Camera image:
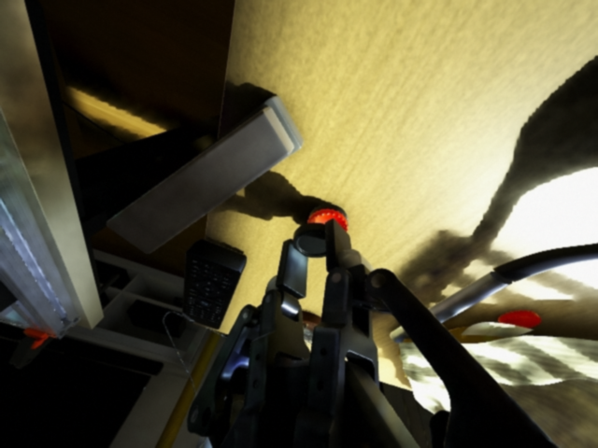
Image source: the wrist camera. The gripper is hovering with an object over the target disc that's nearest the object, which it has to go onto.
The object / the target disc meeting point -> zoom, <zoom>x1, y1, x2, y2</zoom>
<zoom>270, 160, 370, 260</zoom>
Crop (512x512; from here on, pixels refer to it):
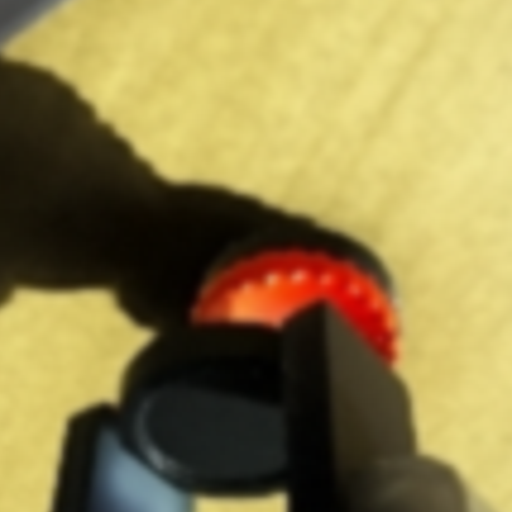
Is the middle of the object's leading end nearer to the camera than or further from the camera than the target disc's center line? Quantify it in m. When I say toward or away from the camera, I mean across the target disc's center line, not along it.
nearer, 0.003 m
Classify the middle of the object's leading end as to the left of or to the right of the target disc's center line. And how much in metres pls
left, 0.008 m
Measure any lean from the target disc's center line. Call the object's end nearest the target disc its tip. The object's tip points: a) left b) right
a
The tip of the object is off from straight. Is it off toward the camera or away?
toward
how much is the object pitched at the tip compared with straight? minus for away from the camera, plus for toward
+8°
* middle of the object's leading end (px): (232, 397)
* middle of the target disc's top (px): (290, 357)
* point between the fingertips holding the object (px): (230, 394)
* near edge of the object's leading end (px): (235, 317)
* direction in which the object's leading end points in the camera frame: [0.07, -0.71, 0.70]
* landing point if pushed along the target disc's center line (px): (237, 338)
